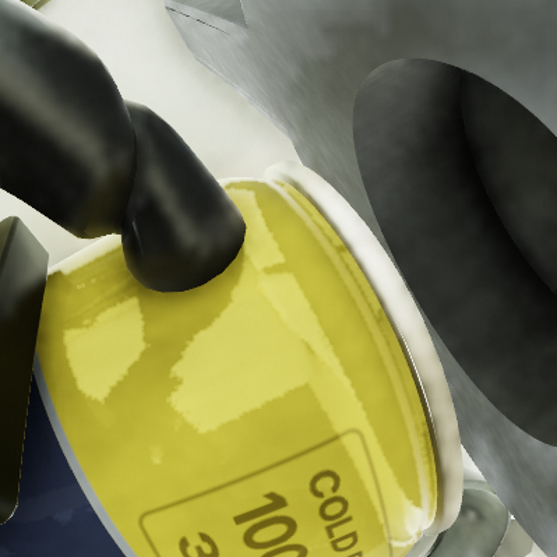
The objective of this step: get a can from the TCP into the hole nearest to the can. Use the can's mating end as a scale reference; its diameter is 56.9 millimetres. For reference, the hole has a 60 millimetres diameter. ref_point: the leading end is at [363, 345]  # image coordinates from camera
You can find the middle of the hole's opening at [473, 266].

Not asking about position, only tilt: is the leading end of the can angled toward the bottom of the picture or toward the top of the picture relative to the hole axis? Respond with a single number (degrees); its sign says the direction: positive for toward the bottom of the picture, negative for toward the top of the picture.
5

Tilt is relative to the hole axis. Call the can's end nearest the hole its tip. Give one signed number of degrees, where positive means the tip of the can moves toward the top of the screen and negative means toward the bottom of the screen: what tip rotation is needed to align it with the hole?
5

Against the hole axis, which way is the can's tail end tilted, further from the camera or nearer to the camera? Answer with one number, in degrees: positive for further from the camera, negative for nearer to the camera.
-1

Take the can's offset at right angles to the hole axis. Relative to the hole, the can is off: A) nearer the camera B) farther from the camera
B

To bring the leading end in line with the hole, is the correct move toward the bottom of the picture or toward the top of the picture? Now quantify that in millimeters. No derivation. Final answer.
up, 0.5 mm

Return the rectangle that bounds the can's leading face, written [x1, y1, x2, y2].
[276, 158, 464, 527]

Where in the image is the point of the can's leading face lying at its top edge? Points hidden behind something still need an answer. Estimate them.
[276, 183]

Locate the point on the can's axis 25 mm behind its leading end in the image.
[201, 420]

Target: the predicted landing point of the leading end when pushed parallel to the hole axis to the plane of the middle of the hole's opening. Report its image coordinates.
[473, 270]

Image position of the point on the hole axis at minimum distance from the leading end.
[363, 341]
